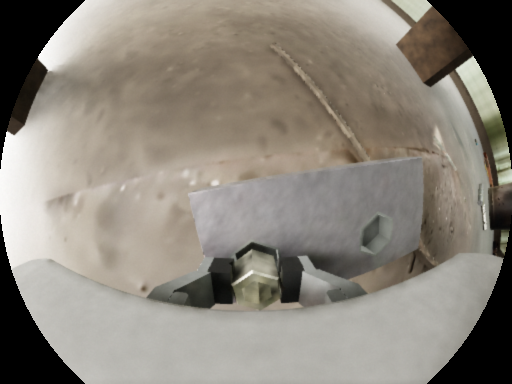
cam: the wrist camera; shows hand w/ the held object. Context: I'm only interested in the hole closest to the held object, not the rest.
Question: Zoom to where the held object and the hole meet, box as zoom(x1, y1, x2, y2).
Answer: zoom(210, 210, 310, 310)
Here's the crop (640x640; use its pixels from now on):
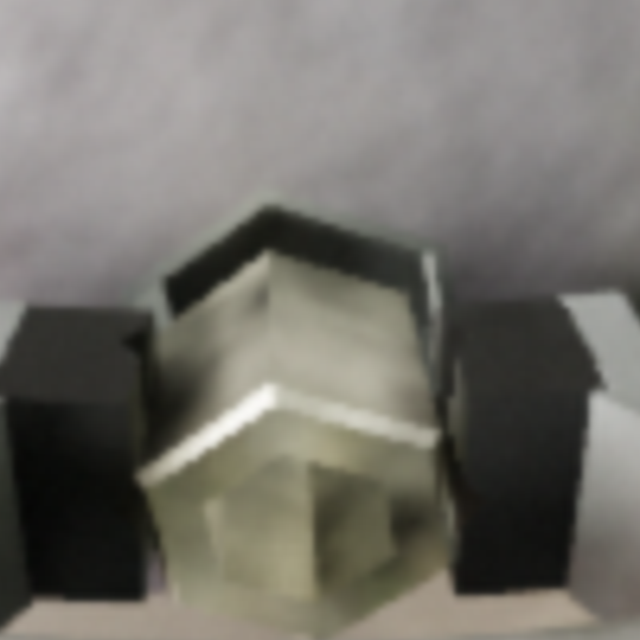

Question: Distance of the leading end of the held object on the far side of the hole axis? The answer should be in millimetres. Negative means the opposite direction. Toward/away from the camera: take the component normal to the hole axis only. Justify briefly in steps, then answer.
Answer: Leading end at (293, 373), hole at (296, 351)
Gap along the axis ≈ 0.6 mm
Pushed straight in, it lands at (293, 369)
Its miss has a component of 18.8 px away from the camera
Scale that way ≈ 9.73 px/mm
Offset = 18.8 / 9.73 = 1.9 mm
So: 1.9

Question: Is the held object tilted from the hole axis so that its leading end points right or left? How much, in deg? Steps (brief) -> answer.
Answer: Leading end at (293, 373)
20 mm back along its center line: (300, 515)
If it were straight, that would be at (297, 520)
The difference has a component of 2.7 px right
At about 14.45 px/mm, that's 2.7 / 14.45 = 0.2 mm
Its tail end leans asin(0.2 / 20) = 1° that way, so its leading end points left
So: Left, 1 deg
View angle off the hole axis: 31 deg
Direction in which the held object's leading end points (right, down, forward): [-0.02, -0.11, 0.99]
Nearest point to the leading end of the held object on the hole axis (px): (296, 354)
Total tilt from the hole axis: 1 deg
